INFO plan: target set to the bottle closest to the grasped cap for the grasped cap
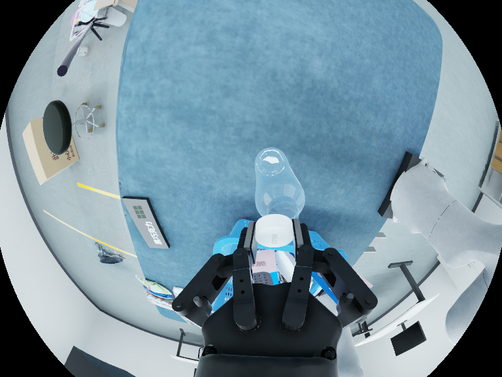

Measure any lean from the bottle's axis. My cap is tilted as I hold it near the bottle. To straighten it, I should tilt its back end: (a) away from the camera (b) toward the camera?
b
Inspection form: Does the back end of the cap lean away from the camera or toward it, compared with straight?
The back end leans 15° away from the camera.
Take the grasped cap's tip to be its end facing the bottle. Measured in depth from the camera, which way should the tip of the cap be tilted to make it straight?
Away from the camera
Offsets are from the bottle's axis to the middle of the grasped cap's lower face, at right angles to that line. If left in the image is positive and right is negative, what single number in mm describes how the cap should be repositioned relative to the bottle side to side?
-11.2 mm
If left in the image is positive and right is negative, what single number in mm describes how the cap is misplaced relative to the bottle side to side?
+11.2 mm
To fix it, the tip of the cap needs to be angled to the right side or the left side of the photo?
It needs to be angled to the left side.
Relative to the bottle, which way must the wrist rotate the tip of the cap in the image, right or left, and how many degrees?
Left, 6 degrees
